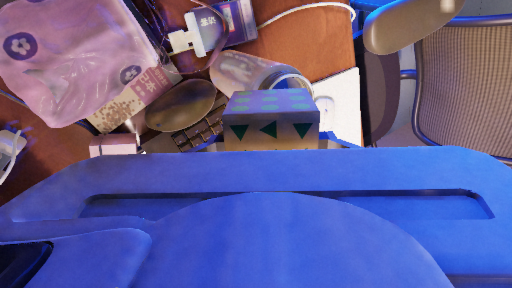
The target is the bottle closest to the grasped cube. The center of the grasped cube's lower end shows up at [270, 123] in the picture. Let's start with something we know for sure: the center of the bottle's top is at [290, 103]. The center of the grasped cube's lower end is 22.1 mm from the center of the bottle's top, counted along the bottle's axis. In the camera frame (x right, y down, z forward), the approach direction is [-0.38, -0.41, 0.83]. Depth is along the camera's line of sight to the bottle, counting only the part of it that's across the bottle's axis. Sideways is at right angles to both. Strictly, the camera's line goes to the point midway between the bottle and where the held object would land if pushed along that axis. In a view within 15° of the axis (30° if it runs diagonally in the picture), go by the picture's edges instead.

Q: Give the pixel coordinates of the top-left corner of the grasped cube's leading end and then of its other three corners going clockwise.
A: [233, 90], [306, 87], [304, 152], [239, 154]

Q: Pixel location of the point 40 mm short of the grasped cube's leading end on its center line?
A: [271, 144]

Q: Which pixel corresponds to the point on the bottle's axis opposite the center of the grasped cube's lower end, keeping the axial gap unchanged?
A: [303, 110]

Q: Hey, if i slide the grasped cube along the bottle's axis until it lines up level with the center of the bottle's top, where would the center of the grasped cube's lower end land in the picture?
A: [260, 115]

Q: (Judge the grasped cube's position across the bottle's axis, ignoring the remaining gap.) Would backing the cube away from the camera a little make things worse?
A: No

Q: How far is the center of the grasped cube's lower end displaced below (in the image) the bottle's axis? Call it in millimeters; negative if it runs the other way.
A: +23.5

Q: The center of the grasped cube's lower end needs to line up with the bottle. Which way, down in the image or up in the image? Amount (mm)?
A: Up, 23.5 mm

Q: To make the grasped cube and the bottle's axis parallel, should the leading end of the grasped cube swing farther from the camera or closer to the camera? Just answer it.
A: Closer

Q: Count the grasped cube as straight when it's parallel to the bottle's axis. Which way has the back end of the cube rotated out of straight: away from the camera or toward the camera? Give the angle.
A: Toward the camera, 21°

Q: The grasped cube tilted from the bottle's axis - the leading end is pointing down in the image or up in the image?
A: Up

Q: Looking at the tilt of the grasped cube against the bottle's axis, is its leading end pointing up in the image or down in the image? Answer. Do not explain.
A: Up
